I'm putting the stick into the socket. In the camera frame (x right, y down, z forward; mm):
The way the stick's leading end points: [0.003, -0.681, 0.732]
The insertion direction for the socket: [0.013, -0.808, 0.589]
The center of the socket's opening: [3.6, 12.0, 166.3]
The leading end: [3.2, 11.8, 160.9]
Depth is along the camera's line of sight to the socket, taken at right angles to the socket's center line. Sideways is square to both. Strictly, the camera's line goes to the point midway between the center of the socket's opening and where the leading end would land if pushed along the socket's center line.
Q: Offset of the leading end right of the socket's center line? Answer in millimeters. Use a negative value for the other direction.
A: 0
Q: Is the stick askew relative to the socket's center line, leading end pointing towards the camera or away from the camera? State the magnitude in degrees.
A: away, 11°
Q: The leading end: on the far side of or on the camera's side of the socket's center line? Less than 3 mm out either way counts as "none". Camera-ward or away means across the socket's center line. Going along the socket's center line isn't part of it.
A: camera's side
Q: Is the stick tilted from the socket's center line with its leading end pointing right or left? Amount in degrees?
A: left, 1°
